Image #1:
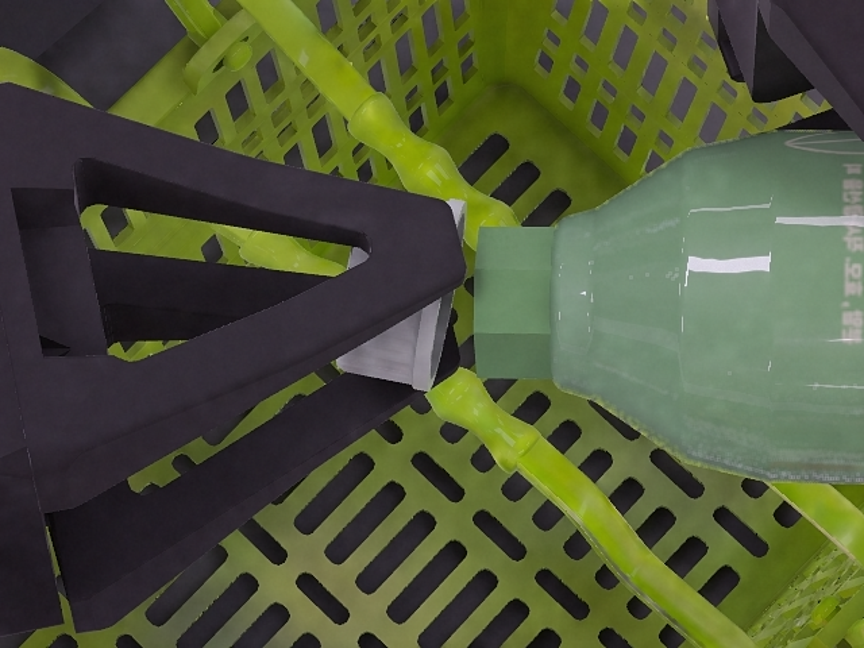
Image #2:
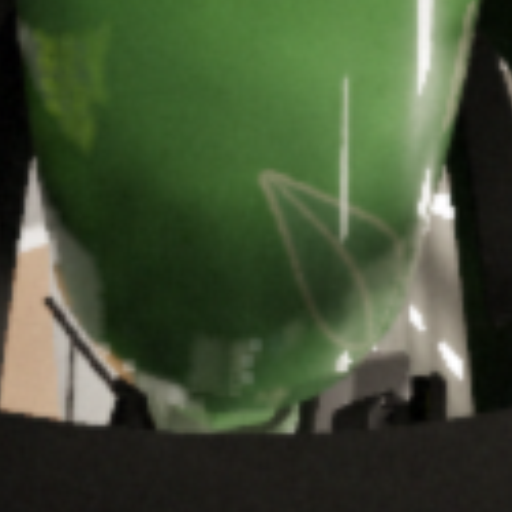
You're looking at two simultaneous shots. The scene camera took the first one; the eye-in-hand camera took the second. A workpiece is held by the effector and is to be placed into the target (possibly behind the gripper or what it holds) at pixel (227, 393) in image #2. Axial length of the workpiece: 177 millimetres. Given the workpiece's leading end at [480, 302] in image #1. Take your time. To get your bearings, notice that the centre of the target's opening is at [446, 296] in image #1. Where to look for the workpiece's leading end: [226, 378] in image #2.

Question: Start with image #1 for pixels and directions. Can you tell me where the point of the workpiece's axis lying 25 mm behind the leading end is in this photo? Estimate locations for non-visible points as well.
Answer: [631, 304]
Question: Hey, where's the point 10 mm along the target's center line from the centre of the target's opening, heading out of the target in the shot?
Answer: [505, 308]
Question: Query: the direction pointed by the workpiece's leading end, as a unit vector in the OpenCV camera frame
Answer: [-0.99, -0.01, 0.10]
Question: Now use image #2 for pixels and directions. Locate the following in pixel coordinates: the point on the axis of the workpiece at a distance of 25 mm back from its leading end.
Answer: [229, 318]
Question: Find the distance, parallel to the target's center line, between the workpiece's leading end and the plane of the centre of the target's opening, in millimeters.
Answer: 5.8 mm
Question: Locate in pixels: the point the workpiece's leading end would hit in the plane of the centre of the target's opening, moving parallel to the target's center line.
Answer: [228, 393]
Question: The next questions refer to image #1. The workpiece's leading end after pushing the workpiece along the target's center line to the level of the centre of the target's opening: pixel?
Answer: [446, 296]
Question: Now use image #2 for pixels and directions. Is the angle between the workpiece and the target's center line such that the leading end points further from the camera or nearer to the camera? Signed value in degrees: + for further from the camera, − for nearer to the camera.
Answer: 10
